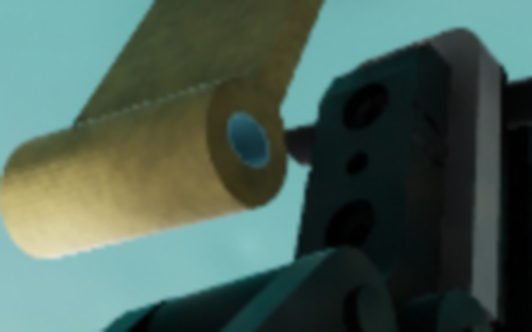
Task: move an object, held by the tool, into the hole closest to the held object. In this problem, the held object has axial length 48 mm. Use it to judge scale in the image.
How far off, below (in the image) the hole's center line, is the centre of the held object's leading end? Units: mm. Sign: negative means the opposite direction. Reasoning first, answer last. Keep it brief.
Leading end at (298, 147), hole at (248, 140)
Gap along the axis ≈ 8.4 mm
Pushed straight in, it lands at (252, 159)
Its miss has a component of 19.9 px toward the bottom of the picture
Scale that way ≈ 7.31 px/mm
Offset = 19.9 / 7.31 = 2.7 mm
Answer: 2.7
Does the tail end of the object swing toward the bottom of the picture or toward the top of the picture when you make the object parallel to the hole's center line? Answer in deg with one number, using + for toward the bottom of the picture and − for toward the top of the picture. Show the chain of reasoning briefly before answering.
Leading end at (298, 147)
30 mm back along its center line: (484, 109)
If it were straight, that would be at (484, 97)
The difference has a component of 11.4 px toward the bottom of the picture
At about 8.24 px/mm, that's 11.4 / 8.24 = 1.4 mm
Its tail end leans asin(1.4 / 30) = 3° that way, so its leading end points toward the top of the picture
Answer: -3
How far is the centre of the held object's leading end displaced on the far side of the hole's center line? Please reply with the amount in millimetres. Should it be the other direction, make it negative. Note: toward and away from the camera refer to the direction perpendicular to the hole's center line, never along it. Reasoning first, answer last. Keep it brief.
Leading end at (298, 147), hole at (248, 140)
Gap along the axis ≈ 8.4 mm
Pushed straight in, it lands at (252, 159)
Its miss has a component of 0.9 px to the near side
Scale that way ≈ 4.43 px/mm
Offset = 0.9 / 4.43 = 0.2 mm
Answer: -0.2
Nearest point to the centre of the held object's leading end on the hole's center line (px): (294, 127)
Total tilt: 3 degrees
